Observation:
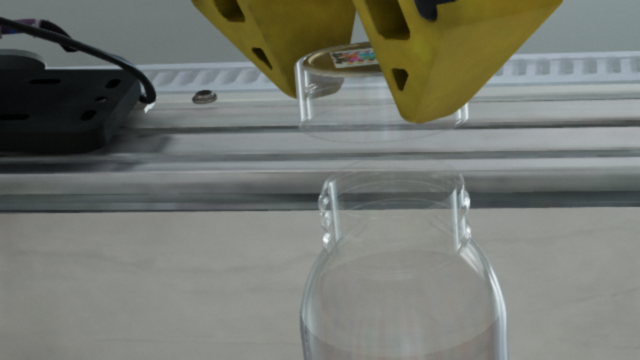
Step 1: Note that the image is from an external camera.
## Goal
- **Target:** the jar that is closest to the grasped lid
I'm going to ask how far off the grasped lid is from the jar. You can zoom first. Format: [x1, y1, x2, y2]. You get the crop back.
[250, 50, 510, 310]
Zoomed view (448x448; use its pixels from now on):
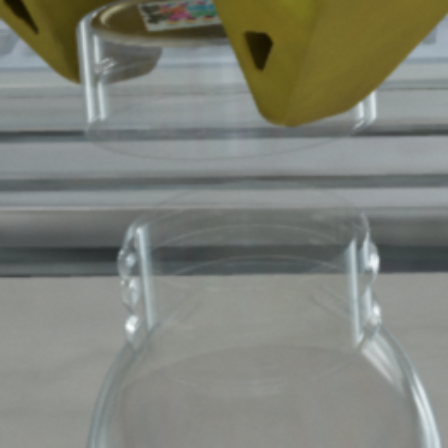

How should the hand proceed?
Tilt the grasped lid's top 9° to the near side, pivoting on its bottom. Shift the grasped lid 0.7 mm right and 1.9 mm to the near side. Then push it straight on.

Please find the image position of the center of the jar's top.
(245, 232)

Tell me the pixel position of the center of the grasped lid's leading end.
(230, 121)

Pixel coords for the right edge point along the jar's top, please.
(369, 222)

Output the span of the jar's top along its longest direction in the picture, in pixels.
247

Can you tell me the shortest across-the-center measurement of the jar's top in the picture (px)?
109

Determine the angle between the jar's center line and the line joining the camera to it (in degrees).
64

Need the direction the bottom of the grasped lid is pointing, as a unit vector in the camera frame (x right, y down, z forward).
[0.09, 0.95, 0.29]

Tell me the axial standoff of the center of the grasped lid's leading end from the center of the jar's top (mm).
15.5

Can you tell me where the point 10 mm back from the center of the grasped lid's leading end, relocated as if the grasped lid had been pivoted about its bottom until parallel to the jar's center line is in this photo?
(225, 50)

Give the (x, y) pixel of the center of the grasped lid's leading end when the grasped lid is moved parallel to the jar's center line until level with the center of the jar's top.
(239, 226)
